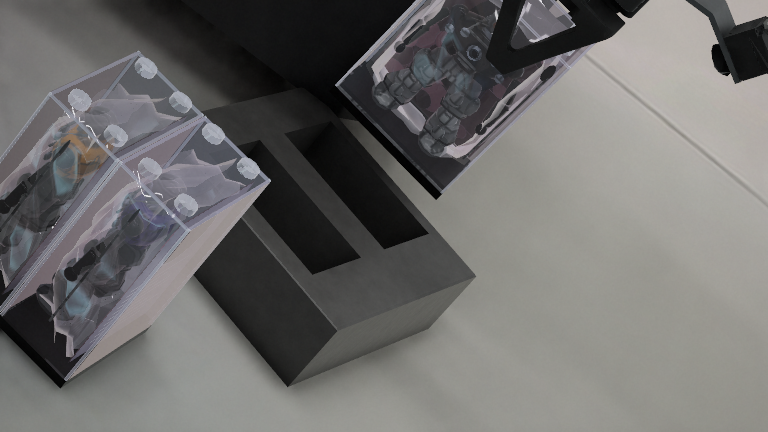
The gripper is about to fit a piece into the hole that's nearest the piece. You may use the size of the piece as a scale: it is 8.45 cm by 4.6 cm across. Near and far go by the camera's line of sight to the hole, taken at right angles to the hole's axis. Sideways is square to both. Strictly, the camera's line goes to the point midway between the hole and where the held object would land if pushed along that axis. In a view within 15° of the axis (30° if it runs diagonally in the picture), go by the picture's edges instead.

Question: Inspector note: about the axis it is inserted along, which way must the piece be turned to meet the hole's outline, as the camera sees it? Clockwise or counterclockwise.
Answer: clockwise
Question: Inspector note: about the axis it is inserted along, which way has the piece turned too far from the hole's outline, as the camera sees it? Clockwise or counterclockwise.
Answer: counterclockwise
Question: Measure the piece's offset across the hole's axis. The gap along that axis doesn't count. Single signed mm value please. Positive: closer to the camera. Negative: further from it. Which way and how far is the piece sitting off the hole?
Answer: -21.4
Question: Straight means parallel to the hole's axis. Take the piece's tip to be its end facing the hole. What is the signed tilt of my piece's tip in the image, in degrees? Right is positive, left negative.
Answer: -4°
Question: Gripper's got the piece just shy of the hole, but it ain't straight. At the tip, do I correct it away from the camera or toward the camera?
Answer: Toward
